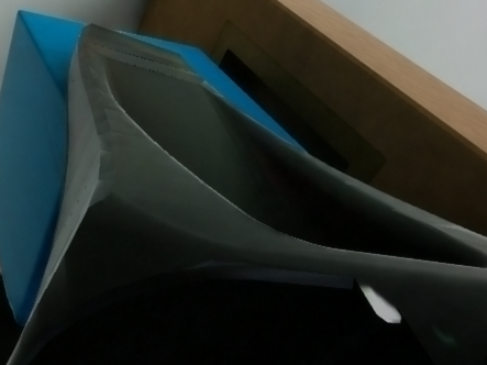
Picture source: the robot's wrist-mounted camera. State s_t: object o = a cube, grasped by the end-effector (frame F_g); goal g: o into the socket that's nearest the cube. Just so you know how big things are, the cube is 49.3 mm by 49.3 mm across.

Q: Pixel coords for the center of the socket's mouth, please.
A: [230, 179]
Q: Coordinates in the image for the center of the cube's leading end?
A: [202, 177]
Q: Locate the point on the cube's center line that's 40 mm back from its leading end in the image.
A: [56, 167]
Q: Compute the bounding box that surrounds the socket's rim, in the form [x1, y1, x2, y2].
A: [156, 47, 350, 315]
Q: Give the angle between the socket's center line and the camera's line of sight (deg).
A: 48°
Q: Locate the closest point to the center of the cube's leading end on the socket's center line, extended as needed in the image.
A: [191, 177]
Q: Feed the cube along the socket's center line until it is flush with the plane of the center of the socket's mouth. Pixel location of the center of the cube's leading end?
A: [242, 179]
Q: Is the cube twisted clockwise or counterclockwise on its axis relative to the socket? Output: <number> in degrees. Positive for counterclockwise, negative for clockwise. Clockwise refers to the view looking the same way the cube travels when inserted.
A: +2
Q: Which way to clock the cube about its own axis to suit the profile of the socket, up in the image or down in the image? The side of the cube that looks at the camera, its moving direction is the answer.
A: Down
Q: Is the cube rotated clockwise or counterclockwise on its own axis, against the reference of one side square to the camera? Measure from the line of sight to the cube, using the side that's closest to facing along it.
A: Clockwise
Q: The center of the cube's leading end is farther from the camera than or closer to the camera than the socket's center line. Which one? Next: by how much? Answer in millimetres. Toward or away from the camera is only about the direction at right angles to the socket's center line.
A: Closer, 4.8 mm
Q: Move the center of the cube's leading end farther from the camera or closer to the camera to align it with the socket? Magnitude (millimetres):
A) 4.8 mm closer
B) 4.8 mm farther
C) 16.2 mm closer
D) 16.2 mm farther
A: B
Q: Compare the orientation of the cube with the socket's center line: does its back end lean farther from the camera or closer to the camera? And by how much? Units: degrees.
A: Farther, 1°
